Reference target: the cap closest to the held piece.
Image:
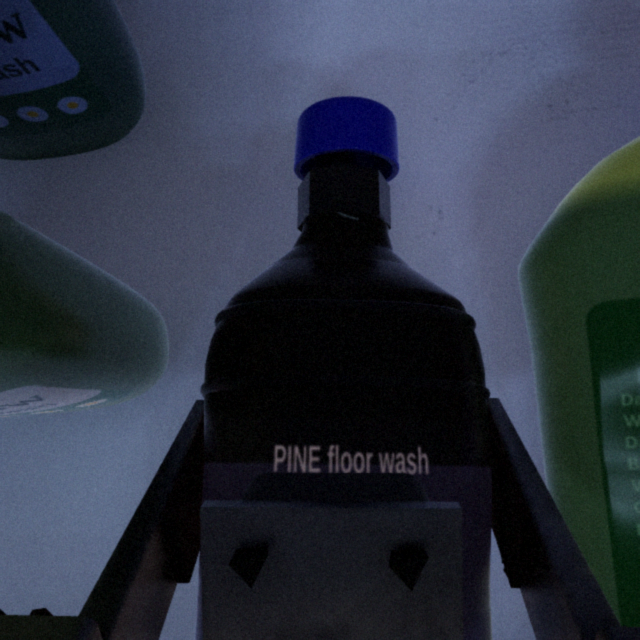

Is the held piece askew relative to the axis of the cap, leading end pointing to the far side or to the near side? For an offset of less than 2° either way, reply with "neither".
far side

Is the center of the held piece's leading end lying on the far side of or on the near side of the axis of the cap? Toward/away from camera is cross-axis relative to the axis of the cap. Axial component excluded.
near side

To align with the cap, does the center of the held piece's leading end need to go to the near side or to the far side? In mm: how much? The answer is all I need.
far side, 5.4 mm

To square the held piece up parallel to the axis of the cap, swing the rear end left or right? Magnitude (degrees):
0°

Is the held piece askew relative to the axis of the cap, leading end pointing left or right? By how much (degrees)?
0°

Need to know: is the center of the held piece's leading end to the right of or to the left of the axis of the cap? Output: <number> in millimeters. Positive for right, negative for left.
-0.7

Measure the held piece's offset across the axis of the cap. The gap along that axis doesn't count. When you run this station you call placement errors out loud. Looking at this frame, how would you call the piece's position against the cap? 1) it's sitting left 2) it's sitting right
1
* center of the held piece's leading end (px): [343, 186]
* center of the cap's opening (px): [346, 171]
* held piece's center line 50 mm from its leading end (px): [343, 350]
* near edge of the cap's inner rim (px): [346, 151]
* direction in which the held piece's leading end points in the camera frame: [0.01, -0.96, 0.27]
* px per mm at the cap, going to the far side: 1.3
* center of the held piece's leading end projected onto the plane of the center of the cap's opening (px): [344, 164]
